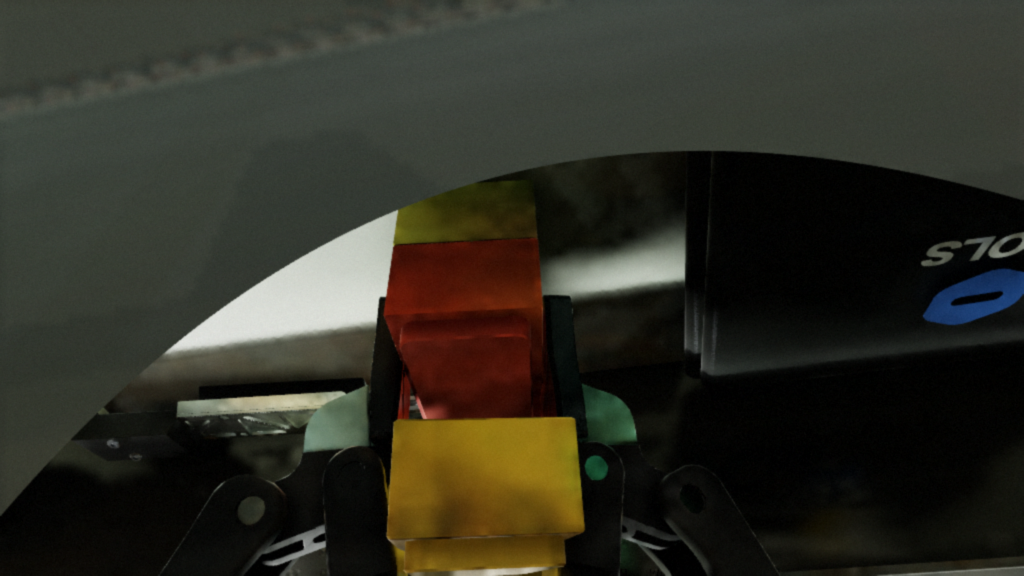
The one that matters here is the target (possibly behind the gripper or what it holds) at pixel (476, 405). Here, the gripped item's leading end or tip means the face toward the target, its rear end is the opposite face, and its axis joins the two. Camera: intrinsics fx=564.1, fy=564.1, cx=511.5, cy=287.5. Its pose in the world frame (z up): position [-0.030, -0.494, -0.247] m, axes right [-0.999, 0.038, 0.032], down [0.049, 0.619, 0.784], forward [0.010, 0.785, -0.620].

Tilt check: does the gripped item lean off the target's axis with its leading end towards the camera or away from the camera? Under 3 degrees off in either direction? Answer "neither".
Towards
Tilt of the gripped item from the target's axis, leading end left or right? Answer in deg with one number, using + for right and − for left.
-1.1
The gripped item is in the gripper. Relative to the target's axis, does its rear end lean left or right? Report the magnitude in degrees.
Right, 1.1 degrees
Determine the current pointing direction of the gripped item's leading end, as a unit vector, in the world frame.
[0.00, -0.18, -0.98]
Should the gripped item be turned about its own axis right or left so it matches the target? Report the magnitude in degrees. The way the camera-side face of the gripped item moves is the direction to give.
Left, 8.3 degrees
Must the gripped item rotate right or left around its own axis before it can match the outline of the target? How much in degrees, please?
Left, 8.3 degrees
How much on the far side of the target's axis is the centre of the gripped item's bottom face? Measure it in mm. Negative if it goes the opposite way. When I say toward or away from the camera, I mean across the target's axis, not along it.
0.3
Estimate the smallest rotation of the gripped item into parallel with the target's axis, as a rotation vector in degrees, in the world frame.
[10, 0, 0]
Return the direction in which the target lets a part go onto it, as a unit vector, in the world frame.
[0.00, 0.00, -1.00]
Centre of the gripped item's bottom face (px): [476, 455]
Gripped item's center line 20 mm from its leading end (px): [477, 553]
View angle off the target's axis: 63.4 degrees
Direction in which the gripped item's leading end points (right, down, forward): [-0.04, -0.88, 0.47]
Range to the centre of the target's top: 13.7 cm
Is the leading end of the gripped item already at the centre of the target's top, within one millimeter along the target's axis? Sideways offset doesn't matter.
No
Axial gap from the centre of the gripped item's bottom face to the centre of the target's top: 12.1 mm
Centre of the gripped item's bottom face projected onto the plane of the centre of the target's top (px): [477, 406]
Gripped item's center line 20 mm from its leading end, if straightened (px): [475, 550]
